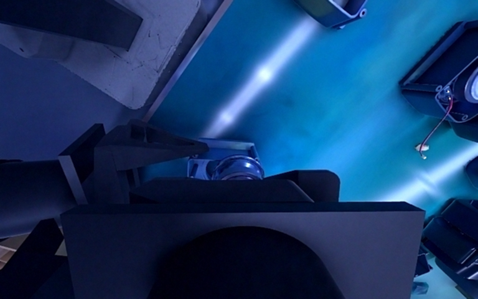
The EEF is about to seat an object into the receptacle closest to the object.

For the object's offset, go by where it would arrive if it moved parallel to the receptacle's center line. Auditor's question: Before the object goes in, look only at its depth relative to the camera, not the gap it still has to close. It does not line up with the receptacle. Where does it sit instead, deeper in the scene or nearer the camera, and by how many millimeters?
Nearer the camera, 16.3 mm

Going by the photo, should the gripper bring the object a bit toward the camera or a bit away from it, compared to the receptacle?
A bit away from the camera, 16.3 mm.

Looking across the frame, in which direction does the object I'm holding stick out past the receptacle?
To the right.
